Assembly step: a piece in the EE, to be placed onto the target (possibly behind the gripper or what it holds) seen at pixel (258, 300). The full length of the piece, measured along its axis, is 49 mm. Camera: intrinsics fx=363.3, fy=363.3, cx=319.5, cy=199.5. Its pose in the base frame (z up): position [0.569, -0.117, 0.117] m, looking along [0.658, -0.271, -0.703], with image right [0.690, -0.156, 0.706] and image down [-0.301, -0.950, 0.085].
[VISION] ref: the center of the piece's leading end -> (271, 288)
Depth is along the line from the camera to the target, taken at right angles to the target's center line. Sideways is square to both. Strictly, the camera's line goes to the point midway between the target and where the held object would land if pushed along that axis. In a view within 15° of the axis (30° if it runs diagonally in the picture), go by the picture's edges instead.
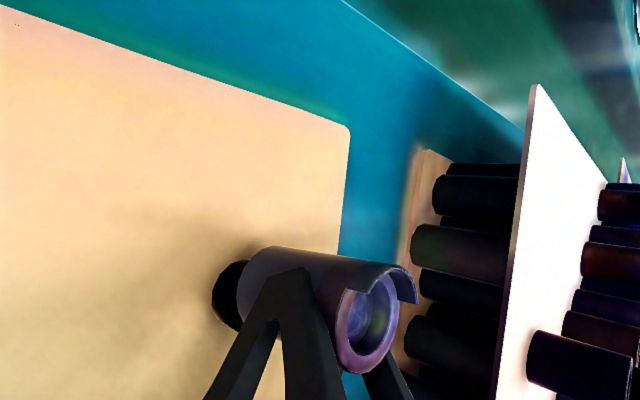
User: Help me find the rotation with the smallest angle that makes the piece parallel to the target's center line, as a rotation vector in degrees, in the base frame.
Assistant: [3, -3, 0]
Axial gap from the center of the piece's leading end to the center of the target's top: 1.6 mm
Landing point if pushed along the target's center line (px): (268, 286)
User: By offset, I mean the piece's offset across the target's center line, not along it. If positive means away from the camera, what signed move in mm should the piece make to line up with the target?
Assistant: -1.8 mm
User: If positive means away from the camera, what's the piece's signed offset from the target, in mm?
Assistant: +1.8 mm
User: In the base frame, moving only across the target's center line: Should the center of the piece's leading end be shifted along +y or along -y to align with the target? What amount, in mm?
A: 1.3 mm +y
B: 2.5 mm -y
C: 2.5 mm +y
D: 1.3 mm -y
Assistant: B
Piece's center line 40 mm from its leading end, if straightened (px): (359, 324)
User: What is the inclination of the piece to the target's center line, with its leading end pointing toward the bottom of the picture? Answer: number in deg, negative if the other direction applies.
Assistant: 4
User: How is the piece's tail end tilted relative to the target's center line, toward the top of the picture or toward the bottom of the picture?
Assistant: Up
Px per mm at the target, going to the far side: 2.2
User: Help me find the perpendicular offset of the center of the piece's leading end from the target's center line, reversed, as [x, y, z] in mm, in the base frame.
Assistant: [-5.3, -2.5, 0.0]
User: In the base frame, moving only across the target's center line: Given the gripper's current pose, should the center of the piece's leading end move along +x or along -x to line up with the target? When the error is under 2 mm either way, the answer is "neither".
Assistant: -x
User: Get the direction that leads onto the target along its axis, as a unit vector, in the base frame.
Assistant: [0.00, 0.00, -1.00]
